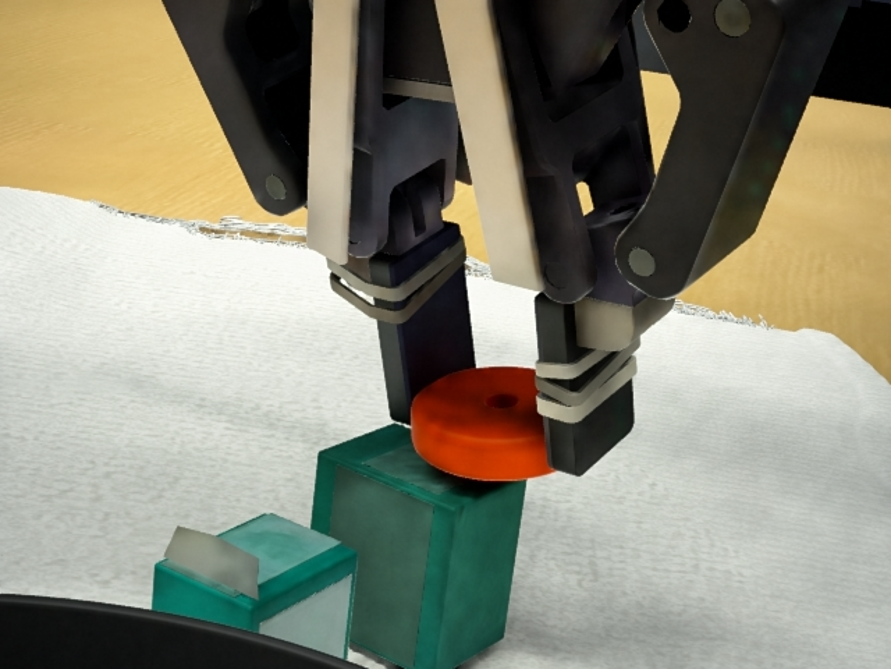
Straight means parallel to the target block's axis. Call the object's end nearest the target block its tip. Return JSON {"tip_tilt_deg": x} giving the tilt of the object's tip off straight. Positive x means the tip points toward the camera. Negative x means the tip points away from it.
{"tip_tilt_deg": -5}
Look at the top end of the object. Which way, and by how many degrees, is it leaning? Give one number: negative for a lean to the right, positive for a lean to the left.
+8°
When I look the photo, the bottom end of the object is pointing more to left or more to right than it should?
right
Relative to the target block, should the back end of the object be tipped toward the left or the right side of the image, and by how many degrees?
Toward the right side, 8 degrees
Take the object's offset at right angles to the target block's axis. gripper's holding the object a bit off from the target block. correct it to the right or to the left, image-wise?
to the left
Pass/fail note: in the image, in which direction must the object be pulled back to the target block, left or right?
Left
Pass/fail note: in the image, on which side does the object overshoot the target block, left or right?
Right
